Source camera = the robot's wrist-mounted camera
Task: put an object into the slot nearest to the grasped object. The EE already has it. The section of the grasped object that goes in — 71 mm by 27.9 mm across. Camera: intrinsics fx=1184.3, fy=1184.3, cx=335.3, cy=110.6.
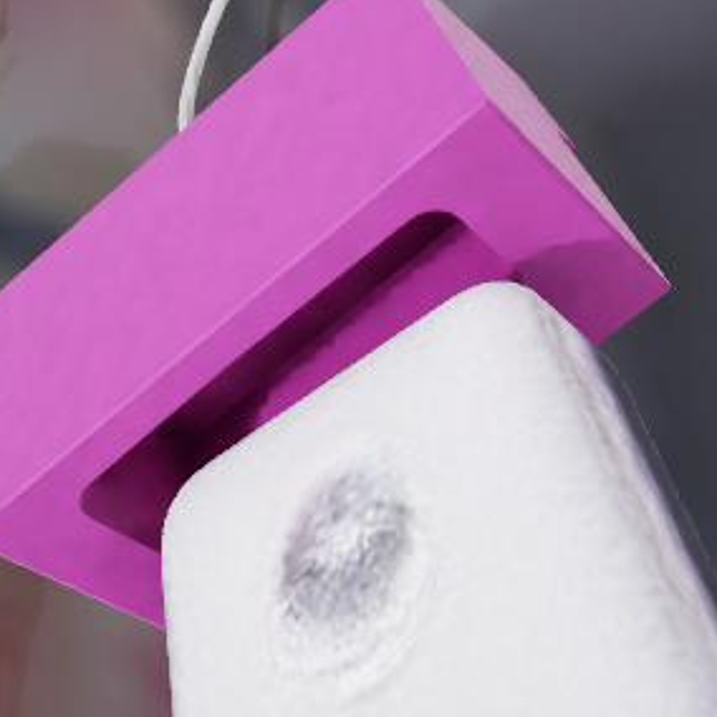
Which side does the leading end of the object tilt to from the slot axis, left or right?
right
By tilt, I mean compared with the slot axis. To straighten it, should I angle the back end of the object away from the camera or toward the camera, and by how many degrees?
Toward the camera, 3.8 degrees
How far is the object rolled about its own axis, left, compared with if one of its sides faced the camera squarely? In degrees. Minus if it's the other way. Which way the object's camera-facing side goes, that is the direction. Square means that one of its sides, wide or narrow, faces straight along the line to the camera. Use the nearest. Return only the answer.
28.2
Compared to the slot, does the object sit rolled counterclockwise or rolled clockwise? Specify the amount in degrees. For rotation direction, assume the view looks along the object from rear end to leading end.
0.1° clockwise
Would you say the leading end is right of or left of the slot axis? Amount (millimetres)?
9 mm right
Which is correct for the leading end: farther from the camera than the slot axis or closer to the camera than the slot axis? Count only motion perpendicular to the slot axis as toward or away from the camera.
farther
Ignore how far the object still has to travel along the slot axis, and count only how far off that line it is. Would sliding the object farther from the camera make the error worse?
Yes
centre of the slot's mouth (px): [308, 401]
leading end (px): [371, 408]
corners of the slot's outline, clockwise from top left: [61, 503], [433, 195], [551, 301], [203, 574]
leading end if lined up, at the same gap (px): [314, 418]
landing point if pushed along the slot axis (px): [365, 392]
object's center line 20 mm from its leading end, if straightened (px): [410, 512]
